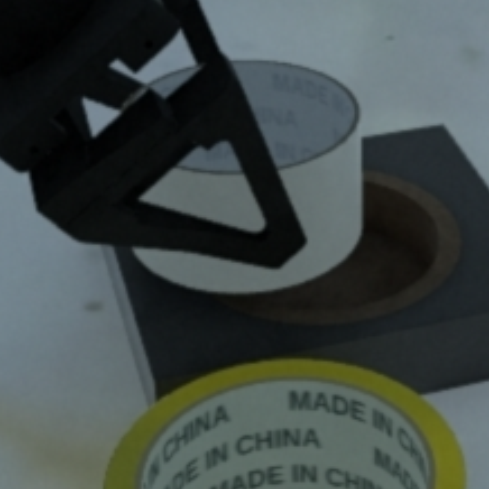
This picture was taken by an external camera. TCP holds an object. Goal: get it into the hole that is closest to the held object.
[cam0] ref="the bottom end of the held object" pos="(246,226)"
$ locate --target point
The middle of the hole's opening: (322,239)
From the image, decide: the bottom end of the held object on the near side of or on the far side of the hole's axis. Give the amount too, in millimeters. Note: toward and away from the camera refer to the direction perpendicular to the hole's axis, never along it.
far side, 6 mm

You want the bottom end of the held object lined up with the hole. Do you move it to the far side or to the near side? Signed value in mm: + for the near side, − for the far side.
6

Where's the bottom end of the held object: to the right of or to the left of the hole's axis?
left

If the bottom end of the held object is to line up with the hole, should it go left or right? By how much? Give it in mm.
right, 26 mm
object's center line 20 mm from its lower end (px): (244,177)
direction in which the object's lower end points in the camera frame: [-0.03, 0.85, 0.52]
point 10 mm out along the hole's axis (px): (322,215)
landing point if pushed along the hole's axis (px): (247,233)
